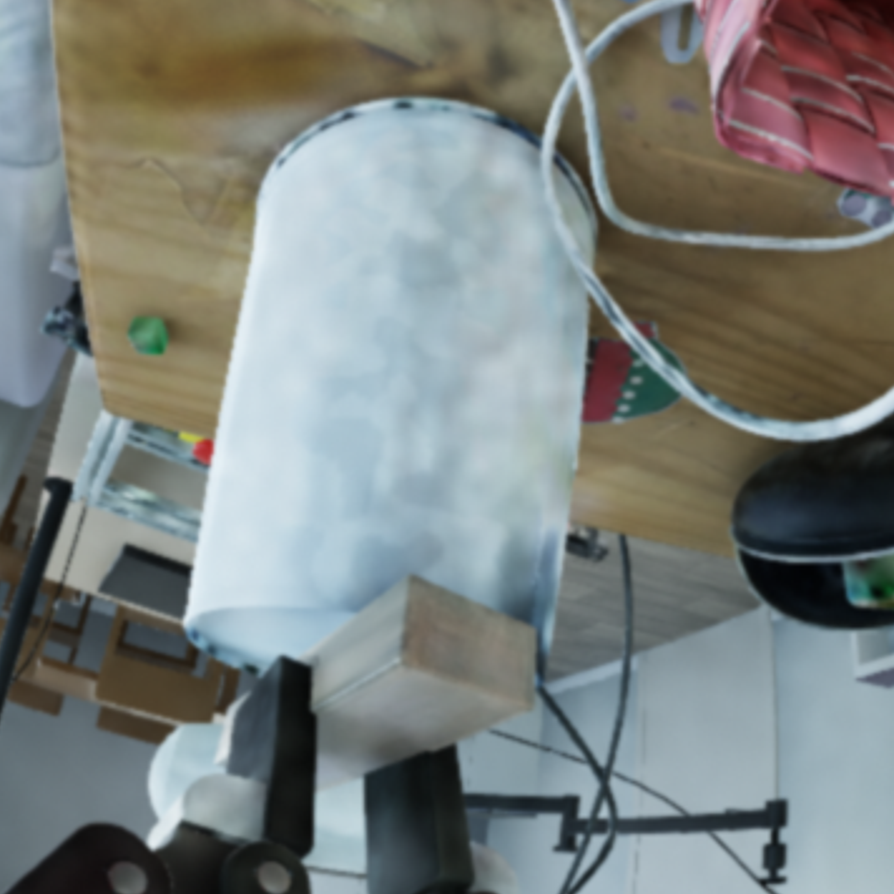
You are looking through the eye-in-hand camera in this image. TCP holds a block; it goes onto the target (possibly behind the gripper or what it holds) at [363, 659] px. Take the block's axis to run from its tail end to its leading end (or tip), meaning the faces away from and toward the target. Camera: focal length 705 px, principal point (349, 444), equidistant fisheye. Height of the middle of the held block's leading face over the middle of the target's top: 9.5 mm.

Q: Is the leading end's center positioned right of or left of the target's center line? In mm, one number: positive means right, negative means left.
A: -1.1
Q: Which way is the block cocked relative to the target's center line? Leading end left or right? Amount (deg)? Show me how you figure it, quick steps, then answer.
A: Leading end at (355, 676)
10 mm back along its center line: (347, 724)
If it were straight, that would be at (347, 727)
The difference has a component of 0.5 px left
At about 5.4 px/mm, that's 0.5 / 5.4 = 0.1 mm
Its tail end leans asin(0.1 / 10) = 1° that way, so its leading end points right
Final answer: Right, 1°
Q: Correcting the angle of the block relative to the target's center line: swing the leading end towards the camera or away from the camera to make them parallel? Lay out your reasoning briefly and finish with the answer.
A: If it were straight, the block would be seen about 78° from end-on
It's seen about 65° from end-on
Its tail end leans 78 - 65 = 13° towards the camera, so its leading end points away from the camera
Final answer: Towards
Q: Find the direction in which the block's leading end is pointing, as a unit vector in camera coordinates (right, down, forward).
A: [0.16, -0.71, 0.68]
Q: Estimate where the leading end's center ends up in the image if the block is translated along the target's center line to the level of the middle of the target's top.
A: (363, 630)
